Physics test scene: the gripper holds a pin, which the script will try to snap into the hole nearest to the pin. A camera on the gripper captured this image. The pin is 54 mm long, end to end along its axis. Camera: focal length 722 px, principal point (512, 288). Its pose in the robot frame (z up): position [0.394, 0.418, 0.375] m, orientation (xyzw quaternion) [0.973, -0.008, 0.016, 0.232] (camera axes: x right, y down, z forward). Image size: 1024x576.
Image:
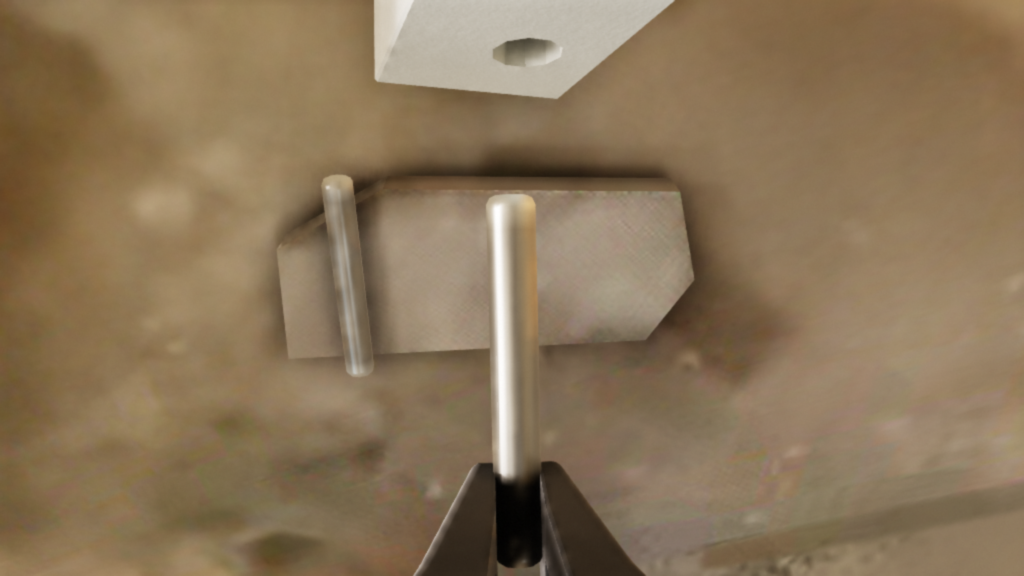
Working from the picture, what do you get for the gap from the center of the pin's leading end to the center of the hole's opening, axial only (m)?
0.0228
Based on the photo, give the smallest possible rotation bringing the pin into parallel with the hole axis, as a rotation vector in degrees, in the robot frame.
[-8, 0, 0]
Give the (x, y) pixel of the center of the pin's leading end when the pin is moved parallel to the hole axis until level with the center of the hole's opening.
(506, 41)
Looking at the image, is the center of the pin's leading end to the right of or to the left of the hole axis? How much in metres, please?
0.0030 m left
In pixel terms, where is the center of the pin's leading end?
(510, 195)
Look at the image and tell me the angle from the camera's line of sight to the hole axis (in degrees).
67.8
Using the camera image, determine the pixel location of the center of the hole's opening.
(527, 53)
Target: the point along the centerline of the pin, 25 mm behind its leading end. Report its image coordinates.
(514, 367)
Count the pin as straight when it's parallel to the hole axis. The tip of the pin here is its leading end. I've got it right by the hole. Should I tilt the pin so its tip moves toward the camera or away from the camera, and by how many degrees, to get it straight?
Tip away from the camera, 7.5°
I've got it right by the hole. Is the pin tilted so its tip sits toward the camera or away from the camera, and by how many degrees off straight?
Tip toward the camera, 7.5°
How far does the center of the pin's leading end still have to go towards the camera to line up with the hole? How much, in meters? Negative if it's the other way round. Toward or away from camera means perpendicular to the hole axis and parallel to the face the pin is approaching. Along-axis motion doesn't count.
-0.0045
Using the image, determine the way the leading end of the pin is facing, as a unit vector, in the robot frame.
[0.00, 0.92, -0.40]
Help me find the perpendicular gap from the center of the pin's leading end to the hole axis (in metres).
0.0055
